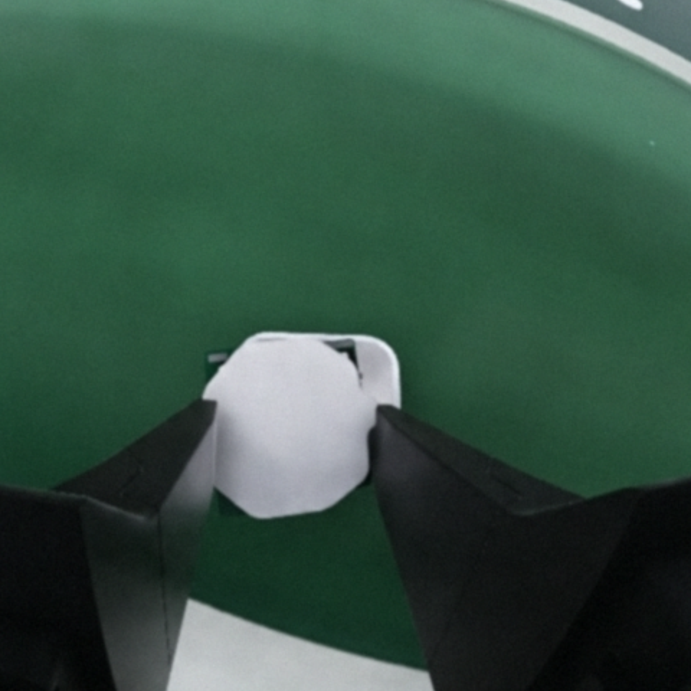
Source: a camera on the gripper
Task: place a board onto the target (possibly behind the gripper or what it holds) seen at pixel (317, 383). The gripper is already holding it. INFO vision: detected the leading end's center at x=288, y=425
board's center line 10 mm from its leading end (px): x=294, y=425
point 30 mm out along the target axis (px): x=331, y=337
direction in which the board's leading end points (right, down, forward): [-0.07, 0.25, 0.96]
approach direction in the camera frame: [0.01, 0.46, 0.89]
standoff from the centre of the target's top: 7.4 mm
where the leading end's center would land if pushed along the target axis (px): x=287, y=432

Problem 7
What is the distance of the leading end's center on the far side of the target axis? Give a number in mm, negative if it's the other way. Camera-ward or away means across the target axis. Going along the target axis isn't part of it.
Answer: -14.1

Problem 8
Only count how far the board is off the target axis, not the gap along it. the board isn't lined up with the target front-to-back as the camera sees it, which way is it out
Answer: forward, toward the camera

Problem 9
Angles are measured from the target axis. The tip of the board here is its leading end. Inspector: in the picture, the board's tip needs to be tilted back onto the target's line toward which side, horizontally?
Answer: Right

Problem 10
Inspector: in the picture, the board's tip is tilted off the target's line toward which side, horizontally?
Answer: Left

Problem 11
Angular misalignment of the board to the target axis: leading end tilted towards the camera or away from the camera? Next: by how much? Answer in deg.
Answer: 11 degrees away

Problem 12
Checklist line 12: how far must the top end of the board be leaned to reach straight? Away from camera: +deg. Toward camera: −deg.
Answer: 11°

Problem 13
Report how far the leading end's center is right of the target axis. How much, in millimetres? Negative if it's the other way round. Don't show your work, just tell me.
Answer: -4.1

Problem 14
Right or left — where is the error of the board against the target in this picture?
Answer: Left
